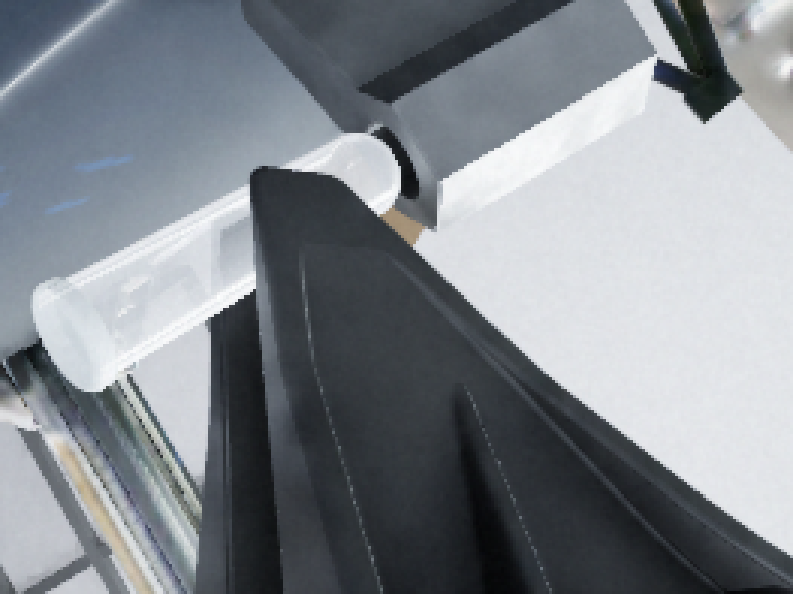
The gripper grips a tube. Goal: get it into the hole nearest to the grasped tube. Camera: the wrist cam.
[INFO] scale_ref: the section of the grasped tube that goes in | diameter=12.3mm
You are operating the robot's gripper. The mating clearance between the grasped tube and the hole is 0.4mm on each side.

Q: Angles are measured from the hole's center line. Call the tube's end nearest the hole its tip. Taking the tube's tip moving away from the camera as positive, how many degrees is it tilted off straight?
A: 19°
